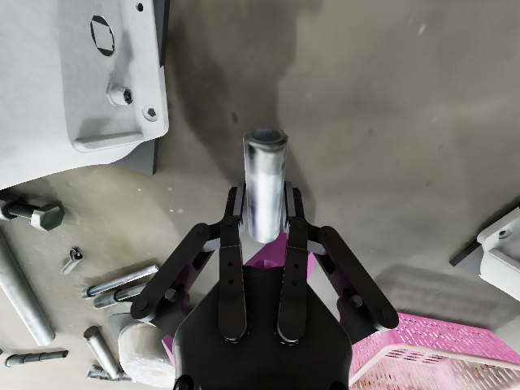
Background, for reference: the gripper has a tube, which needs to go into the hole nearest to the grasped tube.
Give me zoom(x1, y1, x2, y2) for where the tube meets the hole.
zoom(130, 70, 350, 290)
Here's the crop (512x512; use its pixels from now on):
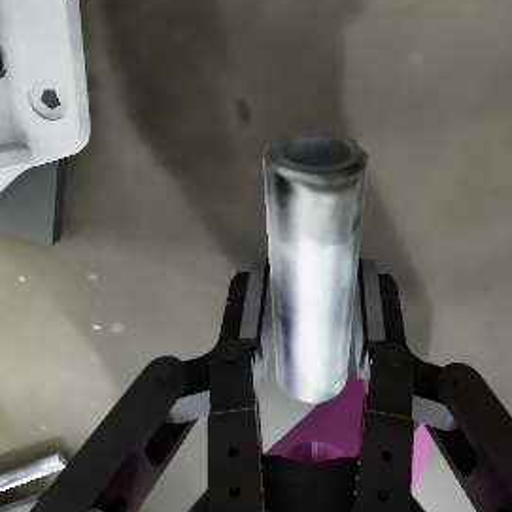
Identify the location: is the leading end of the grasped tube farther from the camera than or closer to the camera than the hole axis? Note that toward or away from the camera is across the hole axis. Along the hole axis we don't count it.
Farther
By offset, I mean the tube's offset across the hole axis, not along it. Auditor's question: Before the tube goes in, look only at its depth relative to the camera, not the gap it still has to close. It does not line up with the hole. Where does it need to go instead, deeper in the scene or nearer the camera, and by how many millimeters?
Nearer the camera, 14 mm
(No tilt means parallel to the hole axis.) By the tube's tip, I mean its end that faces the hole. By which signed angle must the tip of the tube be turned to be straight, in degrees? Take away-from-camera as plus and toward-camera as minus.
-12°
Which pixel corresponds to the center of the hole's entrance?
(316, 469)
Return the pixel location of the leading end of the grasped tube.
(311, 375)
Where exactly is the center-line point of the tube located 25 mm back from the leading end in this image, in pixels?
(312, 335)
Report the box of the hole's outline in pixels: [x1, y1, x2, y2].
[280, 441, 352, 501]
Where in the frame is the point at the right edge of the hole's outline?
(352, 471)
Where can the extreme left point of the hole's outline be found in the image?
(280, 467)
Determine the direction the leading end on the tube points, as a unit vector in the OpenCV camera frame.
[0.00, 0.75, 0.66]
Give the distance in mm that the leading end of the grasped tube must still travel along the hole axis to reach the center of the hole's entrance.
43 mm
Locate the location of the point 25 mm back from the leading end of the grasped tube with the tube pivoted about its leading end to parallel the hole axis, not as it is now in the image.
(313, 327)
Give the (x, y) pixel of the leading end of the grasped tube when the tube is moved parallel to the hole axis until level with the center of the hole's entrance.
(309, 445)
